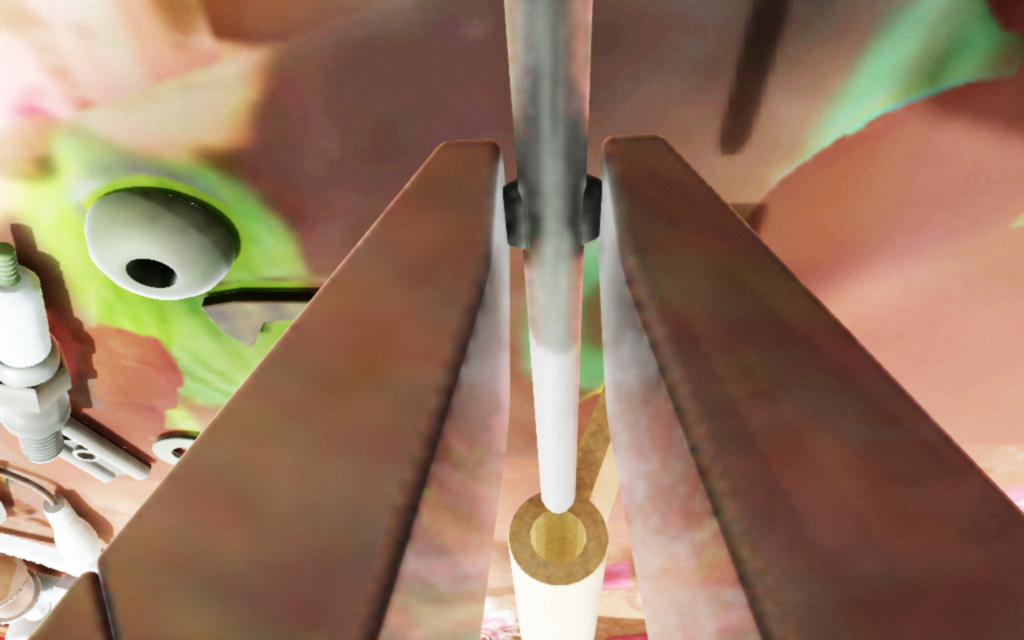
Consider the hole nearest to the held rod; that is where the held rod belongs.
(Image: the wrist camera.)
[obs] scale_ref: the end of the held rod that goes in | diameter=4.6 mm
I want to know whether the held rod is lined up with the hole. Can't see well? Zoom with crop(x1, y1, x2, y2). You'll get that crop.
crop(400, 350, 650, 600)
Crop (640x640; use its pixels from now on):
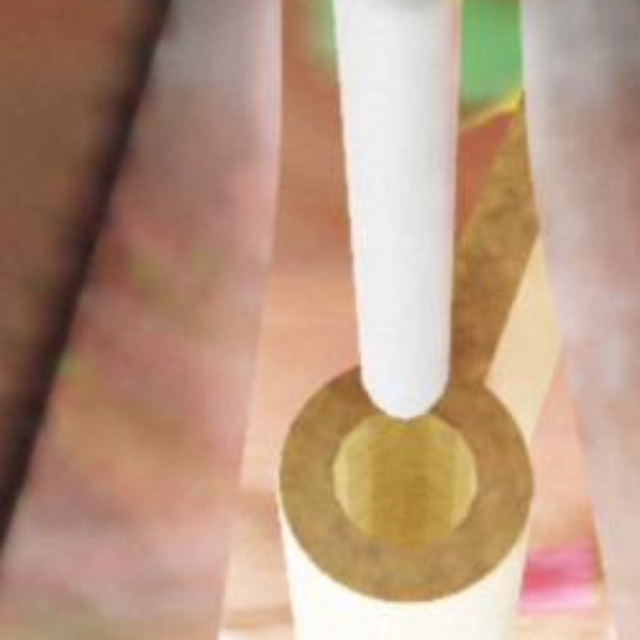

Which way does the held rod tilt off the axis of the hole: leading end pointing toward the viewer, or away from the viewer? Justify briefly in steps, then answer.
Leading end at [405, 394]
30 mm back along its center line: [400, 178]
If it were straight, that would be at [407, 128]
The difference has a component of 48.6 px toward the viewer
At about 21.13 px/mm, that's 48.6 / 21.13 = 2.3 mm
Its rear end leans asin(2.3 / 30) = 4° that way, so its leading end points away from the viewer
Answer: Away
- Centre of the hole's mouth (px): [405, 476]
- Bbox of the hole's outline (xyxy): [334, 409, 476, 545]
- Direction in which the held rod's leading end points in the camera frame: [0.05, 0.49, 0.87]
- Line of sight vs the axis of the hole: 20°
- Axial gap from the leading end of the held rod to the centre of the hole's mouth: 12.6 mm
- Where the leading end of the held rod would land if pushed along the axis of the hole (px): [404, 475]
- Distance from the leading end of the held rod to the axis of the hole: 0.1 mm
